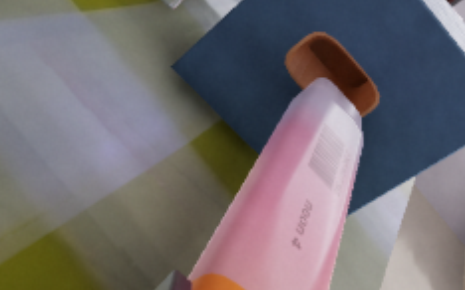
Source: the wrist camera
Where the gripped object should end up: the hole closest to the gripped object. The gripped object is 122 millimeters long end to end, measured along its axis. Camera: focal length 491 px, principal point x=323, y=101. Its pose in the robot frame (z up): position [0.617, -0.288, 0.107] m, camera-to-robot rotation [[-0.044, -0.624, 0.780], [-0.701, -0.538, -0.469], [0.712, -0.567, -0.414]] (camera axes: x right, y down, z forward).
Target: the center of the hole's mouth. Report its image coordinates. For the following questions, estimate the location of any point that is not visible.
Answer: x=332, y=80
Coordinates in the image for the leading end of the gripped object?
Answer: x=334, y=104
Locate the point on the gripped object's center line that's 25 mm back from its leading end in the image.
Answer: x=318, y=145
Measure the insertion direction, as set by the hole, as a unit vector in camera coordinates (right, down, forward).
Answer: [0.16, -0.44, 0.88]
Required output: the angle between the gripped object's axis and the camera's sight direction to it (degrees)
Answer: 29.3
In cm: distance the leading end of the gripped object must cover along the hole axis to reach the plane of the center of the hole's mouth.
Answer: 0.7 cm
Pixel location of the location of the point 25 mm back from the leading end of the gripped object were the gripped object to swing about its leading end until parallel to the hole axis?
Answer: x=321, y=144
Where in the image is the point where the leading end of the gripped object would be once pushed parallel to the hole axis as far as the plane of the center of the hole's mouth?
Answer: x=337, y=95
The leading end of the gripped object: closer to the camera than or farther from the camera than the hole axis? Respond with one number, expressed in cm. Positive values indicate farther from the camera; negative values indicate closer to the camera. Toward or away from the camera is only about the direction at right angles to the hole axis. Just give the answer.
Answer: 0.5
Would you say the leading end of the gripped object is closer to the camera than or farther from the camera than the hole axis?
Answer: farther
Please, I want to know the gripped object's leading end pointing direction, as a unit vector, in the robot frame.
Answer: [0.95, -0.31, 0.04]
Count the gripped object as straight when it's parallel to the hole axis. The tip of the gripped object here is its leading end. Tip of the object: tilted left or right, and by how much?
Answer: Right by 1.8°
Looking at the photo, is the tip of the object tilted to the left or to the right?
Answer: To the right.
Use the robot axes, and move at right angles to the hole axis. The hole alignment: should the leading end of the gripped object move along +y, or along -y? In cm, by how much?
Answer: 0.5 cm +y
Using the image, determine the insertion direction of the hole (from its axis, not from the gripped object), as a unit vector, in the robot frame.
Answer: [0.96, -0.29, 0.00]
